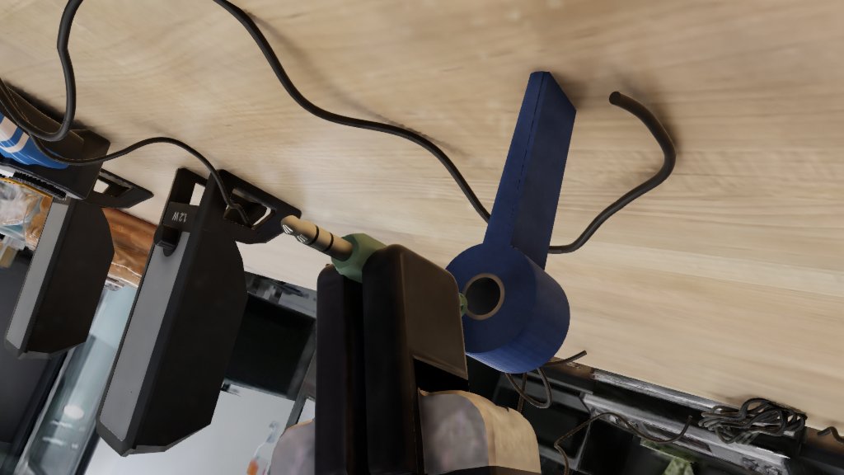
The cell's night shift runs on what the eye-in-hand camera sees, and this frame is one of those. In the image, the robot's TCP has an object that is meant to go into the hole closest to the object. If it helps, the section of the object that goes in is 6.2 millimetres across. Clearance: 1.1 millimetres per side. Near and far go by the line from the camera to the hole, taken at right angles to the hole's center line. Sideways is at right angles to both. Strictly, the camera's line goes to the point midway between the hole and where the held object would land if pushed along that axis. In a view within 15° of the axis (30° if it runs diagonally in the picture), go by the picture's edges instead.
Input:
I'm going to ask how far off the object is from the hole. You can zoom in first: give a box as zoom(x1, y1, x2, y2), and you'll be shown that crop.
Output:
zoom(410, 250, 520, 360)
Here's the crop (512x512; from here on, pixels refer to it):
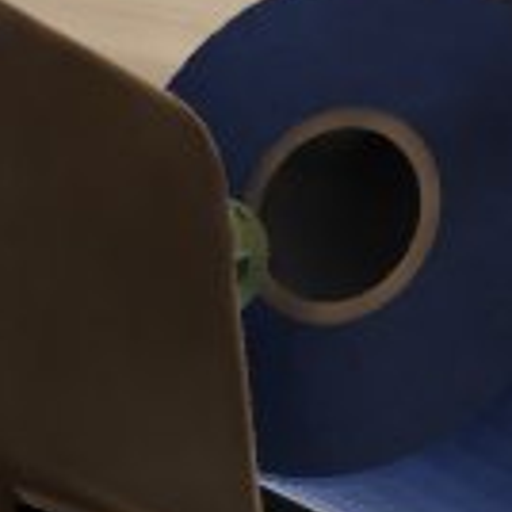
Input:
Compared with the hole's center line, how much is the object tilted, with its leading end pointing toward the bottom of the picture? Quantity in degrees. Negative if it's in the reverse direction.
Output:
-2.5
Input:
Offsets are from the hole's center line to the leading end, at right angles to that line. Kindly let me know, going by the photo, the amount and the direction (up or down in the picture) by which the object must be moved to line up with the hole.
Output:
Up, 4.8 mm
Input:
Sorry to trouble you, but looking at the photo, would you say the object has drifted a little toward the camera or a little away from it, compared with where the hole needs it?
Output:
away
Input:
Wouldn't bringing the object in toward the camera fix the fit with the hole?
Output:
Yes
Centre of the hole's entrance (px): [337, 214]
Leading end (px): [214, 261]
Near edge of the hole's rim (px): [405, 255]
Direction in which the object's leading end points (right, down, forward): [0.55, 0.33, 0.77]
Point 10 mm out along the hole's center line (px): [230, 144]
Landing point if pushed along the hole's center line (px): [248, 281]
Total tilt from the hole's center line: 2.5 deg
